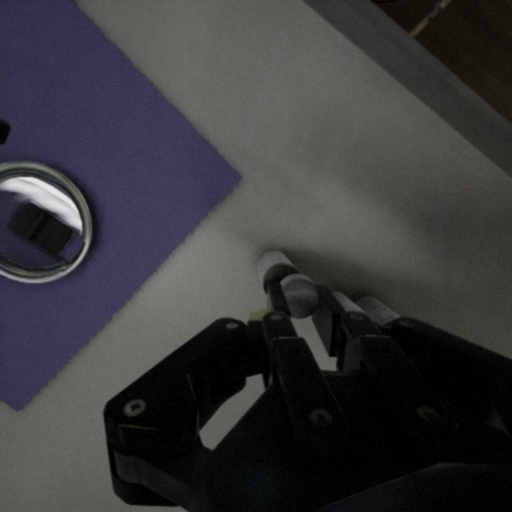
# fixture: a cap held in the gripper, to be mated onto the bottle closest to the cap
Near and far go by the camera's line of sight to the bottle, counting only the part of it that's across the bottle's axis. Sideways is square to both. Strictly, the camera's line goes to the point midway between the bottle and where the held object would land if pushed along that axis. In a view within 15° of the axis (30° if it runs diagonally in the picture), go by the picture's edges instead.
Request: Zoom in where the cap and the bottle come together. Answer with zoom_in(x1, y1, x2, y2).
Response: zoom_in(240, 240, 340, 340)
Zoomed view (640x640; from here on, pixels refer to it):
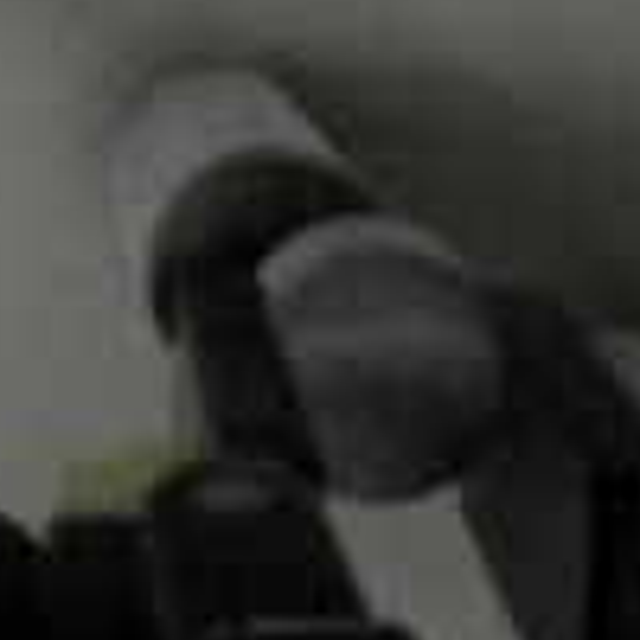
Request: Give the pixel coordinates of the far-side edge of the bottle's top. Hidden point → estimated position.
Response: (336, 383)
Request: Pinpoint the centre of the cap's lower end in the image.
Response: (357, 336)
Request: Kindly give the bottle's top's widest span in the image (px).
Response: 180
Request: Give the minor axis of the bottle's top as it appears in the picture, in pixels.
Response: 171
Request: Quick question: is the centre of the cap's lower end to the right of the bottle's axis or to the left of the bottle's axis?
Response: right
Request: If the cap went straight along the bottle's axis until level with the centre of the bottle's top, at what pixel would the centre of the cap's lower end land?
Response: (343, 315)
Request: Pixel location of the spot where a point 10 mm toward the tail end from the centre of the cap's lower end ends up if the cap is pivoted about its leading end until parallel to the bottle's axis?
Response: (379, 371)
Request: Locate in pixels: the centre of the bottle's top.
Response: (292, 309)
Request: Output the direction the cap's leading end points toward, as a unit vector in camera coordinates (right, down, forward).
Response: [-0.06, -0.16, 0.99]
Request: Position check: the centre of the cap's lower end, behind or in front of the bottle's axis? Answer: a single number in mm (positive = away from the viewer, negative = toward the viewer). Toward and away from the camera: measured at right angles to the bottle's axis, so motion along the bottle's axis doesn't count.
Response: +2.9
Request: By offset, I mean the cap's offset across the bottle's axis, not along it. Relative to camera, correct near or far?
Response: Near
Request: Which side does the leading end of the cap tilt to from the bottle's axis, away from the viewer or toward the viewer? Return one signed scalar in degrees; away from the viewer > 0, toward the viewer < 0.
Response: +1
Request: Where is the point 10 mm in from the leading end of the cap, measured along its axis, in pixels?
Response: (379, 369)
